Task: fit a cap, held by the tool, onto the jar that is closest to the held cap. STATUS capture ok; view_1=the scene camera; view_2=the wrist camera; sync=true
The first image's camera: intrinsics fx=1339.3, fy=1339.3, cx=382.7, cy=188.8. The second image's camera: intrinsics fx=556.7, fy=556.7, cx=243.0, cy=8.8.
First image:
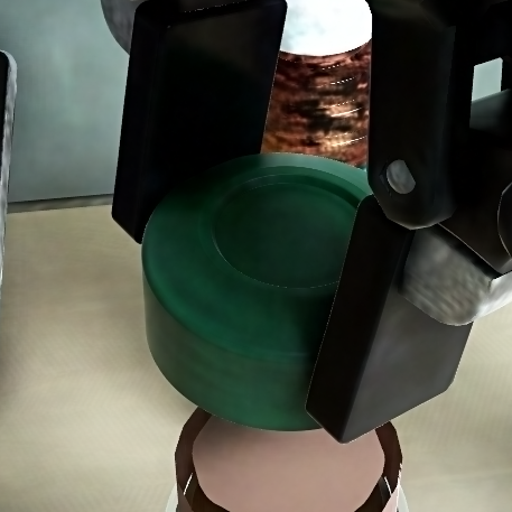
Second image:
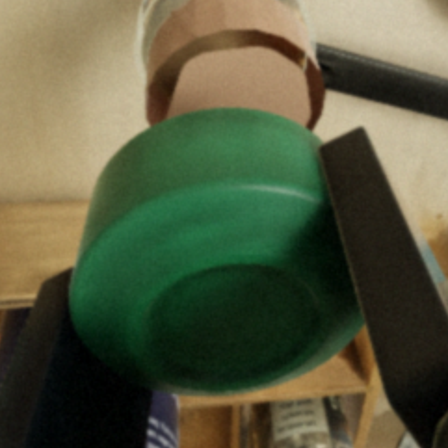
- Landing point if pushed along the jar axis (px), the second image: (213, 112)
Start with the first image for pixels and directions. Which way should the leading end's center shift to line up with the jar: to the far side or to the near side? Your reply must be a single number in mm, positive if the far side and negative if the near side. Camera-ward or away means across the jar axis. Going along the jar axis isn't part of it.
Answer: -5
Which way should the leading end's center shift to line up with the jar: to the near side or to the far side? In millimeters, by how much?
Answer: 5 mm to the near side
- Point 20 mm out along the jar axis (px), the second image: (249, 189)
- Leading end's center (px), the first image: (284, 323)
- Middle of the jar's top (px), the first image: (289, 451)
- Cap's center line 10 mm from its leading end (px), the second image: (226, 265)
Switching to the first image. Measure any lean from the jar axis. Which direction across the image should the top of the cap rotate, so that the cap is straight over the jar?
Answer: Left
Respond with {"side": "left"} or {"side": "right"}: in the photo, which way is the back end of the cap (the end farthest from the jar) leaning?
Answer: {"side": "right"}
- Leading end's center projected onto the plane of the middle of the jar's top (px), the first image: (283, 426)
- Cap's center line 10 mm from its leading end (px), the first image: (288, 276)
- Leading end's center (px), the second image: (221, 211)
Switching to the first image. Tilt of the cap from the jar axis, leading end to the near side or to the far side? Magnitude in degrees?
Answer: 0°
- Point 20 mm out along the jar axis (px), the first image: (290, 367)
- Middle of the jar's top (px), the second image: (238, 110)
